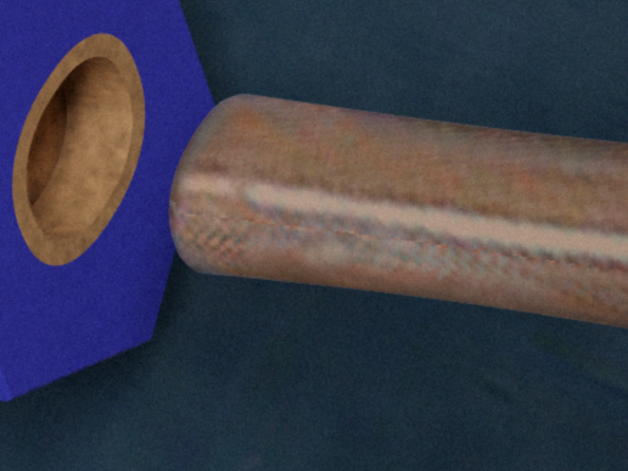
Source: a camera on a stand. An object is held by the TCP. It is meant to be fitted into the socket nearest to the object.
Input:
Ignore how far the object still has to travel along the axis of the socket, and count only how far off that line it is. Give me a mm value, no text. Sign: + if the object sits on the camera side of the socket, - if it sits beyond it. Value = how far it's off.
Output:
-5.8

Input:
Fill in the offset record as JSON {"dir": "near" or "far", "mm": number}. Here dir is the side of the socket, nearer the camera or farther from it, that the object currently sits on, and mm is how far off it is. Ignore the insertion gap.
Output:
{"dir": "far", "mm": 5.8}

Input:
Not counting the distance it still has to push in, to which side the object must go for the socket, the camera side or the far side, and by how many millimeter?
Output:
To the camera side, 5.8 mm.

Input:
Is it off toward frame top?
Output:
No

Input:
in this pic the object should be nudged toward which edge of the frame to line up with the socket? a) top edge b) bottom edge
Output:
a

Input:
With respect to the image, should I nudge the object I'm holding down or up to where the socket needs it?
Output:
up
